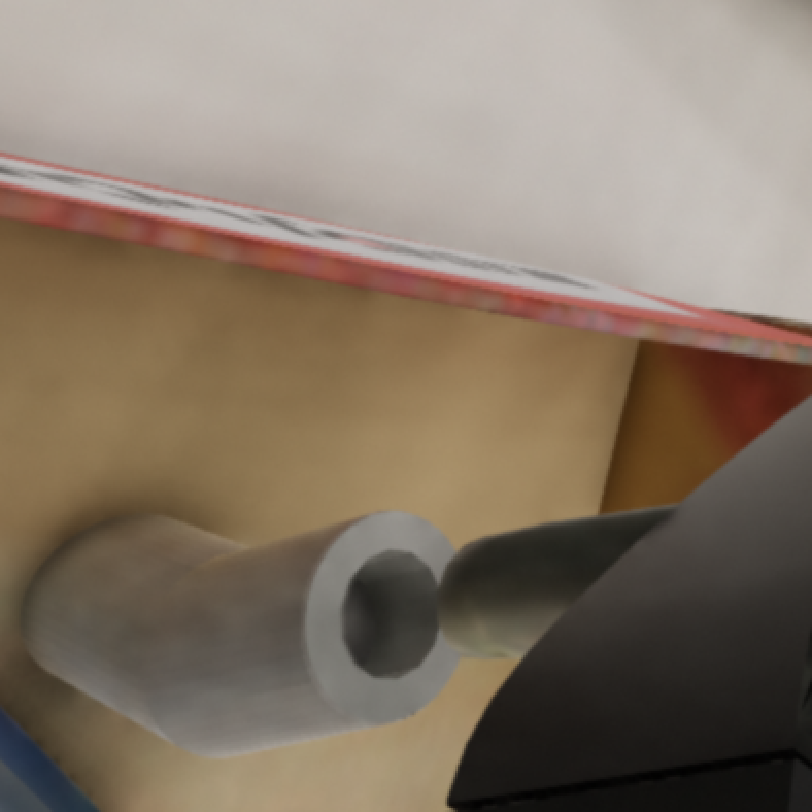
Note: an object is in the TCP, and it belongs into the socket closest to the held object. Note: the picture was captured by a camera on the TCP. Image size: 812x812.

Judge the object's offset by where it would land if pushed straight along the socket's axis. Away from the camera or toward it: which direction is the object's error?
Toward the camera.

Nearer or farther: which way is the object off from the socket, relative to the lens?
Nearer

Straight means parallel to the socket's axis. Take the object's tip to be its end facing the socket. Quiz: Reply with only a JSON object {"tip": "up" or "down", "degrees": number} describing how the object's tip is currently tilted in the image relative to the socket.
{"tip": "up", "degrees": 5}

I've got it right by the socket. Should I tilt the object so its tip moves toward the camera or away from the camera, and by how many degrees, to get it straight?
Tip toward the camera, 4°

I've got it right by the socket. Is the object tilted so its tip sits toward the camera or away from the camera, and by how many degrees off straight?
Tip away from the camera, 4°
